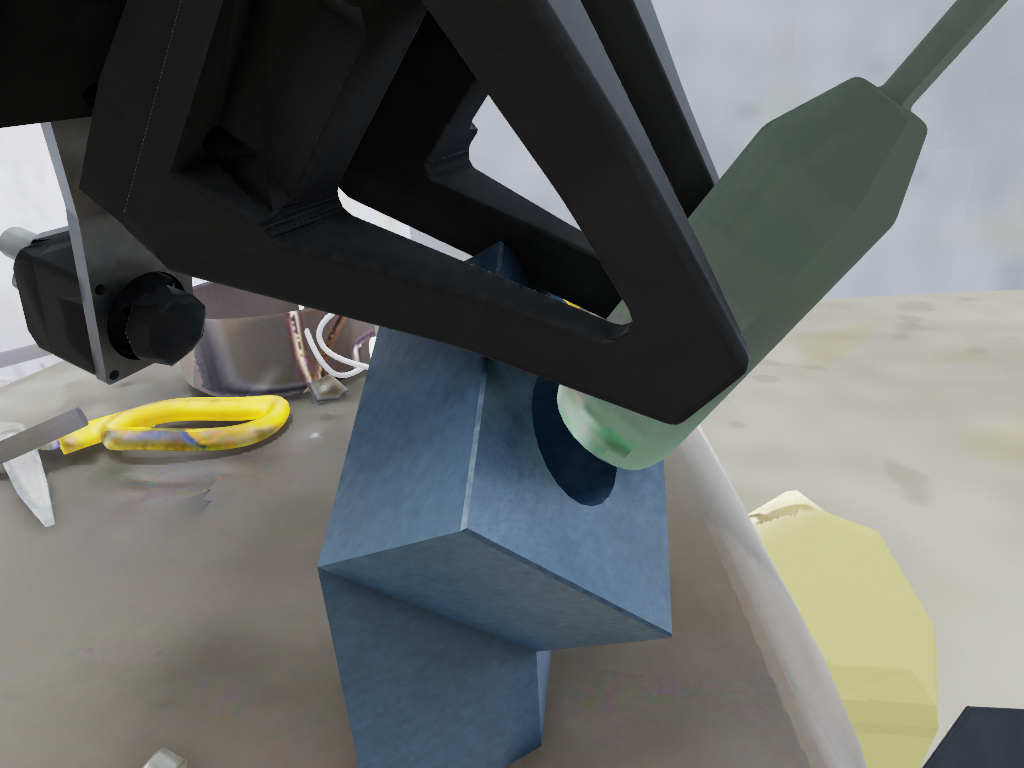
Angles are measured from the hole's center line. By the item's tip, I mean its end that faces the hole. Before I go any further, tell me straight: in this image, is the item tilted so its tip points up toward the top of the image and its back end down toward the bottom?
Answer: No

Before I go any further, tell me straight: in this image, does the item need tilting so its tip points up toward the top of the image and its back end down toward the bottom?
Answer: Yes

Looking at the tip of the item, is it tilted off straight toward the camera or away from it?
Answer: Away

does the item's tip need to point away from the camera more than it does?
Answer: no

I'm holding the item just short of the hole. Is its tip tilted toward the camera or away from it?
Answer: Away from the camera.
